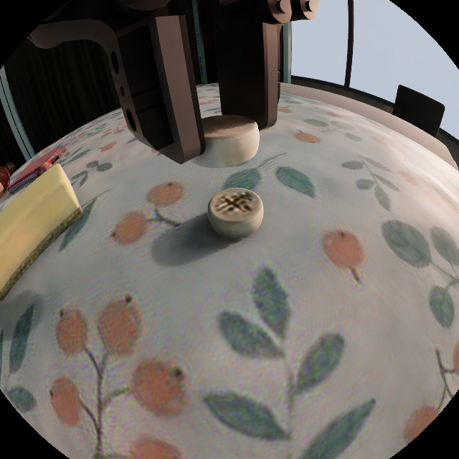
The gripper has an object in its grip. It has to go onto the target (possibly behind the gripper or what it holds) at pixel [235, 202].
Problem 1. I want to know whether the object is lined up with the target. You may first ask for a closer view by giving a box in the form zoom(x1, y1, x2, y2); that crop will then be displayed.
zoom(160, 120, 320, 280)
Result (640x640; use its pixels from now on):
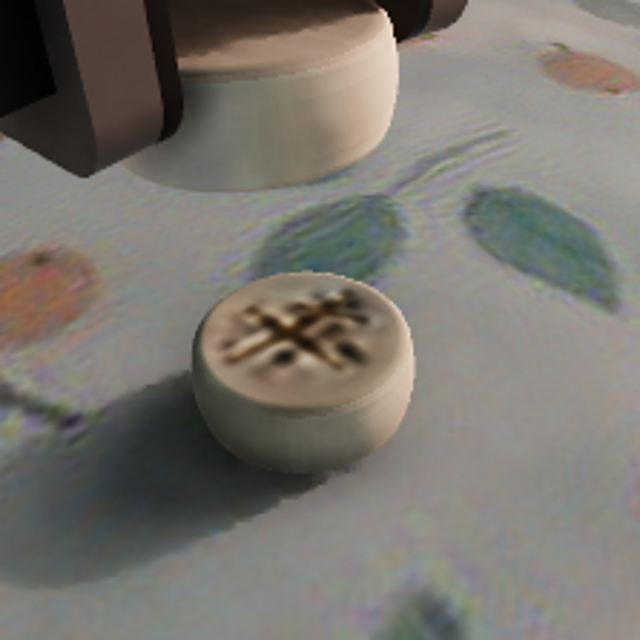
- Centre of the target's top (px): (300, 332)
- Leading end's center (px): (249, 126)
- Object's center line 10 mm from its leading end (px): (238, 18)
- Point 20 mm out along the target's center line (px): (289, 169)
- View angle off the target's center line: 49.2°
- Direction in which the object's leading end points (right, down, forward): [0.07, 0.64, 0.76]
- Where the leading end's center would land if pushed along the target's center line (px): (271, 348)
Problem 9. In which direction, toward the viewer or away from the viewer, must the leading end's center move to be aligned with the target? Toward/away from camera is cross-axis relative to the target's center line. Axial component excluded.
Away
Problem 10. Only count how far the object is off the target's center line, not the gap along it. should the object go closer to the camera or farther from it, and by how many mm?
farther from the camera, 2.1 mm
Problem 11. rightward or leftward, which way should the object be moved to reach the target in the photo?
rightward
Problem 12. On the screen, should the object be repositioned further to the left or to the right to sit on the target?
It should be repositioned further to the right.
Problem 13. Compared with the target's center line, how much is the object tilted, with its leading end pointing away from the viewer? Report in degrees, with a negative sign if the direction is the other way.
1.0
